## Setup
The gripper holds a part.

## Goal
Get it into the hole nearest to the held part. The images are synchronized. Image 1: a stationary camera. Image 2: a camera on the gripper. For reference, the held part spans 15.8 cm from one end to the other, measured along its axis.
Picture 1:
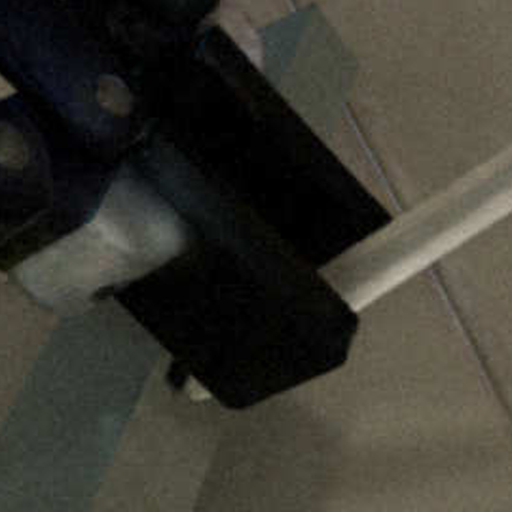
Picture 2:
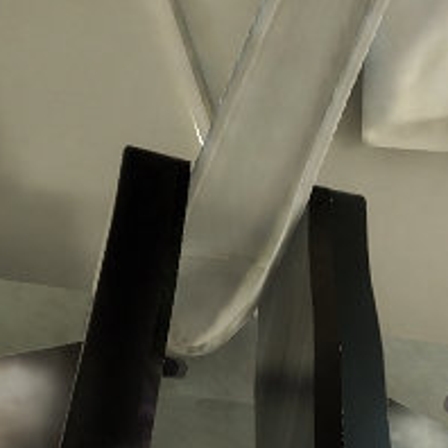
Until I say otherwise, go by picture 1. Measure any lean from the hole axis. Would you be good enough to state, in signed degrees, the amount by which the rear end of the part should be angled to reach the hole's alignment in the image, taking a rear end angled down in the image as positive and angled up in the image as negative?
+11.6°
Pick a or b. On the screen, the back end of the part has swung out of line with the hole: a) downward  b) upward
b
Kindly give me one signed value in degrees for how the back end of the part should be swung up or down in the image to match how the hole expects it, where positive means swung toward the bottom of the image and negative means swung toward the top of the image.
+11.6°
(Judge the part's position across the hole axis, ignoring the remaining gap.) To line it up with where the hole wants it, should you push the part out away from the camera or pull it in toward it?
Push out
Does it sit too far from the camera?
No.
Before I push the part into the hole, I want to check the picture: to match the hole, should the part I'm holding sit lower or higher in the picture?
higher
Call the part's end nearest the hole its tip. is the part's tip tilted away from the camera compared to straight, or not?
yes
